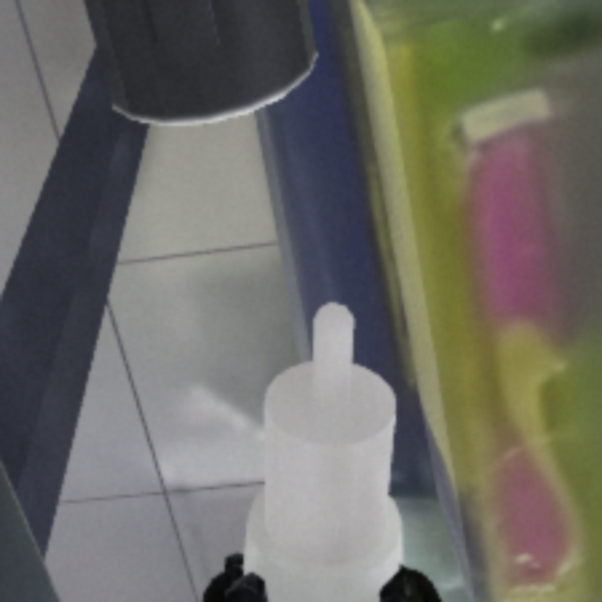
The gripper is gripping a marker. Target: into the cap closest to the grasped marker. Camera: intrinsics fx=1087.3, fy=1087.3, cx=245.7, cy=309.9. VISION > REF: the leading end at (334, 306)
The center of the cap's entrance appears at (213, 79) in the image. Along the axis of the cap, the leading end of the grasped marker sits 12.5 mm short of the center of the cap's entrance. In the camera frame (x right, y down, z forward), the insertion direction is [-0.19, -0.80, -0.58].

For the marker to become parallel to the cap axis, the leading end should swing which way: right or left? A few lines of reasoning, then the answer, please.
Leading end at (334, 306)
20 mm back along its center line: (323, 562)
If it were straight, that would be at (379, 556)
The difference has a component of 56.3 px left
At about 15.71 px/mm, that's 56.3 / 15.71 = 3.6 mm
Its back end leans asin(3.6 / 20) = 10° that way, so its leading end points right
Answer: left
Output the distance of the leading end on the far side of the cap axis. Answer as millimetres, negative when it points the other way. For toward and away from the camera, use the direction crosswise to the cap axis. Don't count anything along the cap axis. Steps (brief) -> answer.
Leading end at (334, 306), cap at (213, 79)
Gap along the axis ≈ 12.5 mm
Pushed straight in, it lands at (295, 91)
Its miss has a component of 29.5 px closer to the camera
Scale that way ≈ 8.6 px/mm
Offset = 29.5 / 8.6 = 3.4 mm
Answer: -3.4
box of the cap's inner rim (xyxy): [127, 41, 300, 121]
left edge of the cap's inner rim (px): (126, 97)
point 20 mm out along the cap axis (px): (283, 386)
